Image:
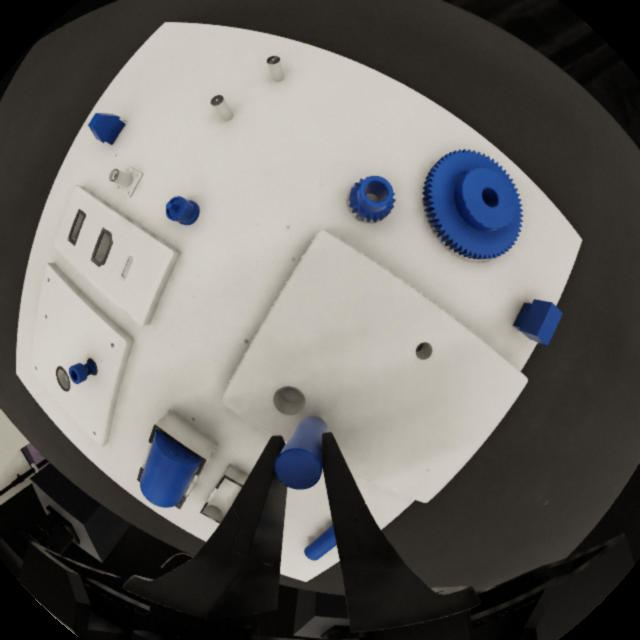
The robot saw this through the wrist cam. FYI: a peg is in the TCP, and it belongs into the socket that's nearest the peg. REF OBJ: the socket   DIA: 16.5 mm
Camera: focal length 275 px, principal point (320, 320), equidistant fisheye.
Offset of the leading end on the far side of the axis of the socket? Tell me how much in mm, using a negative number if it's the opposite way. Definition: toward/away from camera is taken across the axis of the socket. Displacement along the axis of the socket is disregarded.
10.3

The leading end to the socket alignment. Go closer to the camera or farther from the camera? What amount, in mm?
10.3 mm closer

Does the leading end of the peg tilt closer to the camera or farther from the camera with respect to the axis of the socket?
Farther

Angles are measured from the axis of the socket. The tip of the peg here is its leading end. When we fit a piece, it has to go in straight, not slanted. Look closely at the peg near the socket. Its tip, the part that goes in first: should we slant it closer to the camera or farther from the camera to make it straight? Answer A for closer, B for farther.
A

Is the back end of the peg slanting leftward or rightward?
It slants leftward.

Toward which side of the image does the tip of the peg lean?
Right

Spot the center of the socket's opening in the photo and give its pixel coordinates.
(289, 401)

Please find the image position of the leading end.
(312, 430)

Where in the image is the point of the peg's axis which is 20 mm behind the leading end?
(307, 442)

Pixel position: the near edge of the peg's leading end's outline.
(316, 415)

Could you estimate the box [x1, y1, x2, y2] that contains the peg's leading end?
[297, 415, 328, 445]

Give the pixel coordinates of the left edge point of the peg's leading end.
(297, 426)

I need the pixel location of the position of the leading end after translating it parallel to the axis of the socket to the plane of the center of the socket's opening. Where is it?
(313, 423)

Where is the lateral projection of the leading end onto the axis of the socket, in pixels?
(287, 407)
